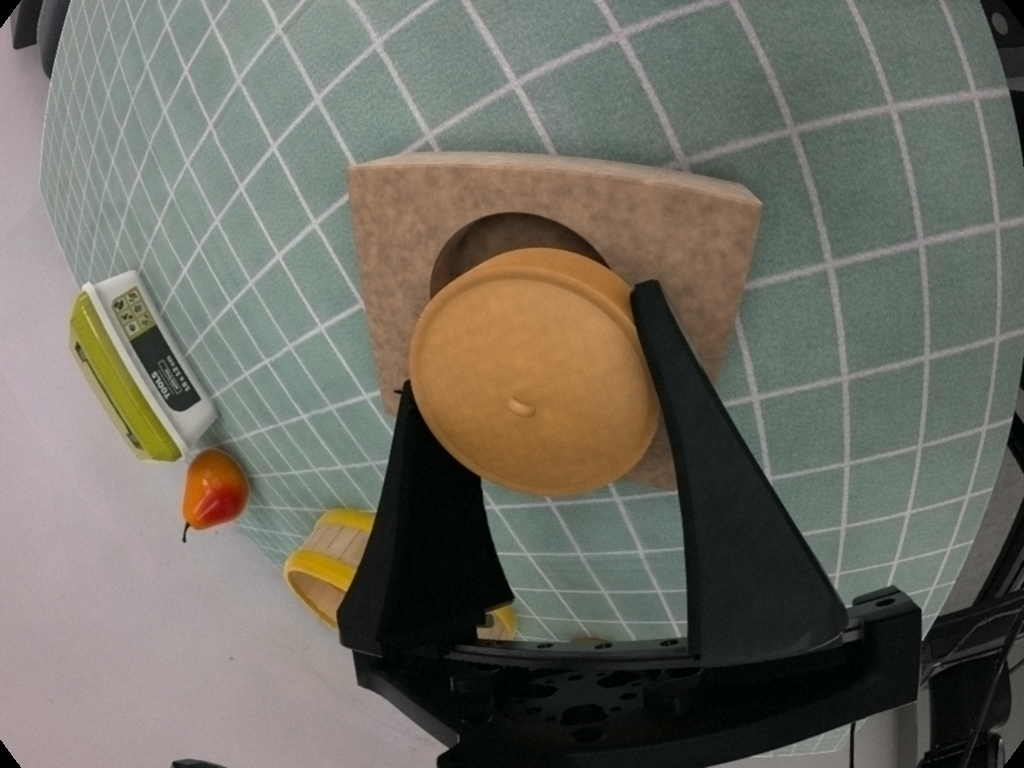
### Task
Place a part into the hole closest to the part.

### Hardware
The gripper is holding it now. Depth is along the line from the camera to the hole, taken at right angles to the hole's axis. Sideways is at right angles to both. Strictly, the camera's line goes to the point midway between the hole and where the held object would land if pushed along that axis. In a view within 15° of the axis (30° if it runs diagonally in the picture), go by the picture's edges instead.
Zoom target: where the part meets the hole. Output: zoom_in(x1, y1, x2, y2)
zoom_in(330, 30, 840, 540)
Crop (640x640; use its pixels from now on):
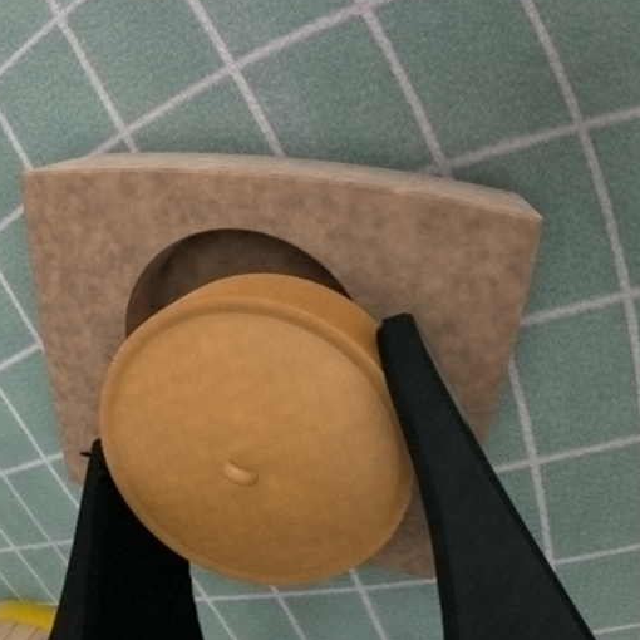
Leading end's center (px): (269, 419)
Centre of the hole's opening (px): (239, 357)
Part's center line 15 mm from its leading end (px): (249, 454)
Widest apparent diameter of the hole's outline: 260 px
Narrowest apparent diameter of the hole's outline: 220 px
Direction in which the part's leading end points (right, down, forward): [0.31, -0.47, 0.82]
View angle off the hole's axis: 33 degrees
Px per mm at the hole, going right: 4.2
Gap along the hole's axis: 18 mm
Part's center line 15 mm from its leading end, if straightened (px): (246, 460)
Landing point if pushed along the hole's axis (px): (292, 380)
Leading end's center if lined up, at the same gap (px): (210, 393)

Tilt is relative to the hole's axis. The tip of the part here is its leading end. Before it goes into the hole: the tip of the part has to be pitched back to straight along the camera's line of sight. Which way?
Toward the lens
